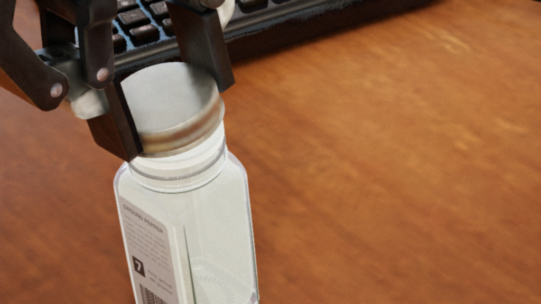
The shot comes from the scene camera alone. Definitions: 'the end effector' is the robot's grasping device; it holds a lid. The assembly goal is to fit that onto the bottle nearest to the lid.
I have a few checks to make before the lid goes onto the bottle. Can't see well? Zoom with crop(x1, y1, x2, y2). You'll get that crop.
crop(50, 40, 230, 220)
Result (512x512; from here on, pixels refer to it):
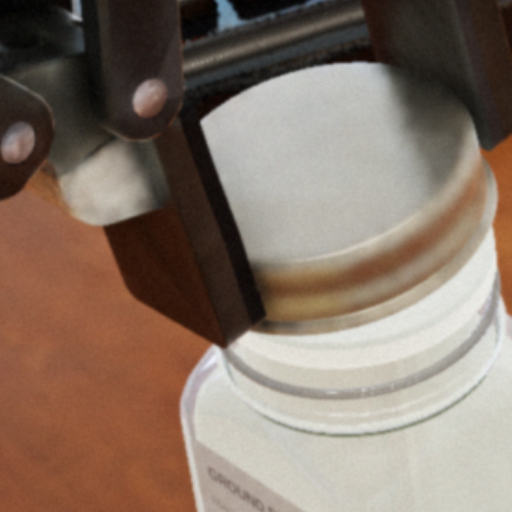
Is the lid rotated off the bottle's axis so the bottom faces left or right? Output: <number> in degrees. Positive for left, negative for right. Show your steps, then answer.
Bottom at [335, 227]
10 mm back along its center line: [318, 170]
If it were straight, that would be at [327, 169]
The difference has a component of 8.9 px left
At about 7.56 px/mm, that's 8.9 / 7.56 = 1.2 mm
Its upper end leans asin(1.2 / 10) = 7° that way, so its bottom points right
So: -7
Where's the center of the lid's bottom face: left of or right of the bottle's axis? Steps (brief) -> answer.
Bottom at [335, 227], bottle at [348, 246]
Gap along the axis ≈ 5.0 mm
Pushed straight on, it lands at [340, 255]
Its miss has a component of 9.7 px left
Scale that way ≈ 7.39 px/mm
Offset = 9.7 / 7.39 = 1.3 mm
So: Left
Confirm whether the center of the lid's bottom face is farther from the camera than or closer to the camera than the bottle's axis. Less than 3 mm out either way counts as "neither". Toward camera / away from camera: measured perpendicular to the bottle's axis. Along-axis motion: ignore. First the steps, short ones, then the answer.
Bottom at [335, 227], bottle at [348, 246]
Gap along the axis ≈ 5.0 mm
Pushed straight on, it lands at [340, 255]
Its miss has a component of 7.3 px closer to the camera
Scale that way ≈ 4.64 px/mm
Offset = 7.3 / 4.64 = 1.6 mm
So: neither
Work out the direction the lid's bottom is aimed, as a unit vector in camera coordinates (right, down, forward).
[0.18, 0.74, 0.65]
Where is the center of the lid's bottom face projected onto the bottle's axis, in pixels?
[344, 218]
